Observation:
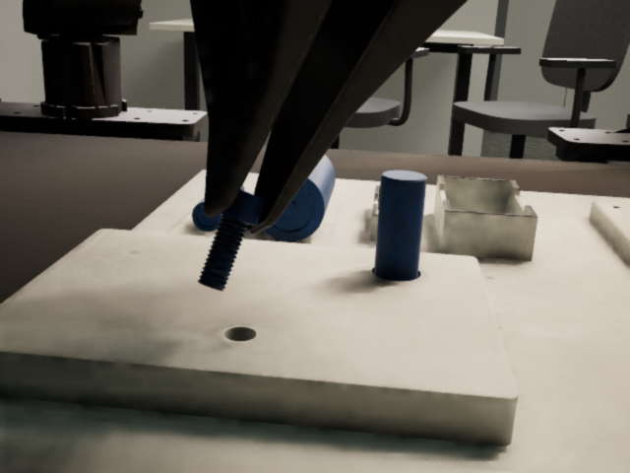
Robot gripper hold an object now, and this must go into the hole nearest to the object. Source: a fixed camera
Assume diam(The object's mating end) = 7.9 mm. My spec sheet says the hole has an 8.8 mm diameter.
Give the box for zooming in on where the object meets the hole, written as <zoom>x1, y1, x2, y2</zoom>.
<zoom>100, 170, 310, 380</zoom>
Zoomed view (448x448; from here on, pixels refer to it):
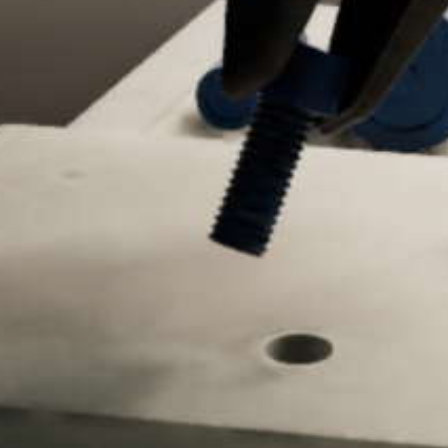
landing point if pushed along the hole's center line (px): [236, 348]
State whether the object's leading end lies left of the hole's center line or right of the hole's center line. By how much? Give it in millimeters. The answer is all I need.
8.2 mm left
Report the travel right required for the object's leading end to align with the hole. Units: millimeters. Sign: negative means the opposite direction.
+8.2
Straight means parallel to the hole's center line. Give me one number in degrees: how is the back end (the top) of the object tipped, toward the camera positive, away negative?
-16°
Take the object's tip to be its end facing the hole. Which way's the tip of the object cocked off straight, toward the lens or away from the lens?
Toward
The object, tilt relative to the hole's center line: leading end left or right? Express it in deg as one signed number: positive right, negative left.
-20
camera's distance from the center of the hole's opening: 20.7 cm
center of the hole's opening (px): [298, 348]
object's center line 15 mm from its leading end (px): [275, 138]
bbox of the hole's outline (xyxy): [265, 333, 332, 363]
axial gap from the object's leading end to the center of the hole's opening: 14.5 mm
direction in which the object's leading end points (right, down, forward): [-0.34, 0.94, 0.00]
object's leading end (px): [236, 247]
